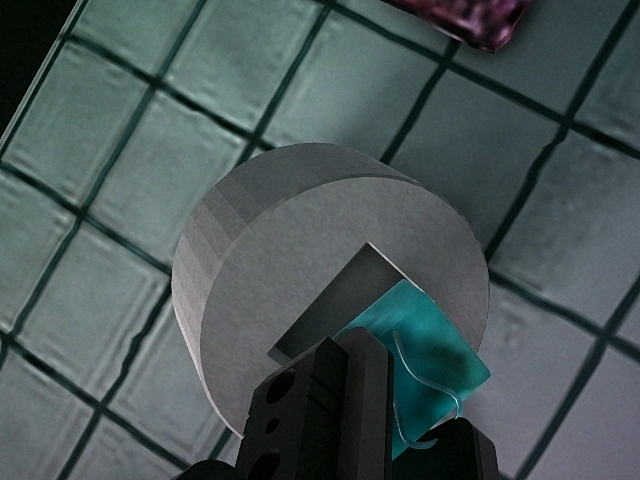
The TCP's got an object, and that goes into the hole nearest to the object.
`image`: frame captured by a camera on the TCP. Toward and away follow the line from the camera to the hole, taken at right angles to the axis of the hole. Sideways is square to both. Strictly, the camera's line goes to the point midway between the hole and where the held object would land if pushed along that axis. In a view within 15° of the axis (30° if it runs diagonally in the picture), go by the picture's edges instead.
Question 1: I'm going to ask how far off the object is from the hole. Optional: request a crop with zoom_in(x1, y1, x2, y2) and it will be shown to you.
zoom_in(180, 160, 480, 460)
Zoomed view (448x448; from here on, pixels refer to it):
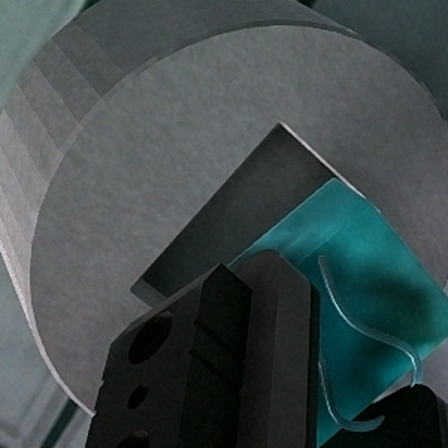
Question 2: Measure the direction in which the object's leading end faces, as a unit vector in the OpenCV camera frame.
[-0.23, -0.19, 0.95]
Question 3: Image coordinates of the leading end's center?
(293, 290)
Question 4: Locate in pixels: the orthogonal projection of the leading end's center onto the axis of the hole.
(285, 280)
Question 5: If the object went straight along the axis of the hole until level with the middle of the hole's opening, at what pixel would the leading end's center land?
(266, 261)
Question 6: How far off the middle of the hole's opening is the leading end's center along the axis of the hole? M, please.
0.0095 m
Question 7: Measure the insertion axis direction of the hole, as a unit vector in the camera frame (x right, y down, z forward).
[-0.34, -0.31, 0.89]
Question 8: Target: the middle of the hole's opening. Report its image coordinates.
(259, 250)
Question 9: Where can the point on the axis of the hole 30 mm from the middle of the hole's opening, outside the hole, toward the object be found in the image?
(354, 356)
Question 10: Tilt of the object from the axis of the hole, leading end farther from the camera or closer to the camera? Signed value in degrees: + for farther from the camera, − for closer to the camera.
10
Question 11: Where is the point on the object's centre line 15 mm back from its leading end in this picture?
(329, 331)
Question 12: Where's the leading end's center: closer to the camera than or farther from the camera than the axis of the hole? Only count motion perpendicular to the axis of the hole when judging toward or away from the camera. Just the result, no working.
farther
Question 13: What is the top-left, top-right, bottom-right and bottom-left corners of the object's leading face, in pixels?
(171, 306), (331, 173), (409, 275), (256, 405)
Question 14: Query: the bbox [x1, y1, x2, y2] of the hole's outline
[128, 119, 382, 372]
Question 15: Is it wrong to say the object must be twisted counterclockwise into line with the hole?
No
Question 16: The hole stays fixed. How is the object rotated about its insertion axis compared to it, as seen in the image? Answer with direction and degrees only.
clockwise 10 degrees
